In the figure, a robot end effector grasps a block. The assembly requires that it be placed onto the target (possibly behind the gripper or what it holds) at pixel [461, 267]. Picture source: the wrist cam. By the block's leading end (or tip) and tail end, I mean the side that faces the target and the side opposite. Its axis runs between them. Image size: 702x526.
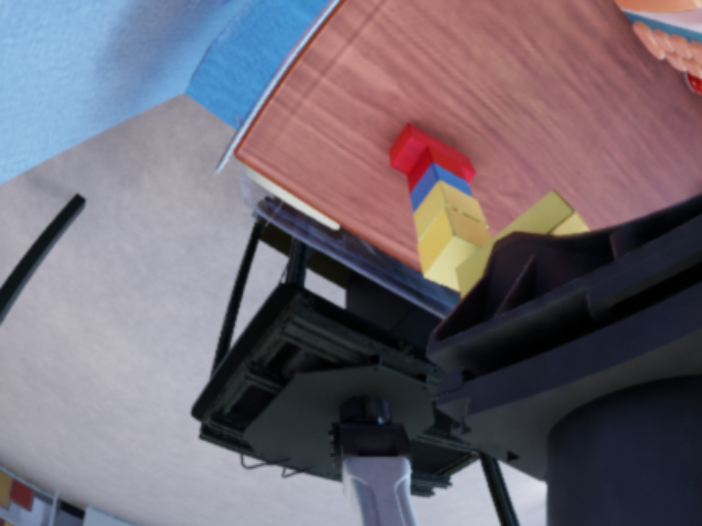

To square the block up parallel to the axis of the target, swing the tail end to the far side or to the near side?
far side
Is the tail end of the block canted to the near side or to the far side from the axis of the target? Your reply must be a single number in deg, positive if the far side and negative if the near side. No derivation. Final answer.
-11
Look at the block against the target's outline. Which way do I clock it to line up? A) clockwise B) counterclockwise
B
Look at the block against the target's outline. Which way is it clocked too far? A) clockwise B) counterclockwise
A
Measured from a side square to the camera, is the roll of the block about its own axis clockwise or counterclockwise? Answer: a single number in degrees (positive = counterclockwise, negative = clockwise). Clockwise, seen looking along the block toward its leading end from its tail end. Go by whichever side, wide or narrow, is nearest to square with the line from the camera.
12
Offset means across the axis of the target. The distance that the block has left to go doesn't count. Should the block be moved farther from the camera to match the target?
Yes
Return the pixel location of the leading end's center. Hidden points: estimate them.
(521, 248)
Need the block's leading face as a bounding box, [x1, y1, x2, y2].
[454, 187, 586, 303]
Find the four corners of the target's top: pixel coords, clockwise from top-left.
(454, 235), (500, 256), (468, 295), (422, 278)
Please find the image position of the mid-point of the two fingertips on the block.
(525, 258)
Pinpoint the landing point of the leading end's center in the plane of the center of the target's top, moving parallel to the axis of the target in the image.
(514, 235)
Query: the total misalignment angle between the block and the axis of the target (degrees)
11
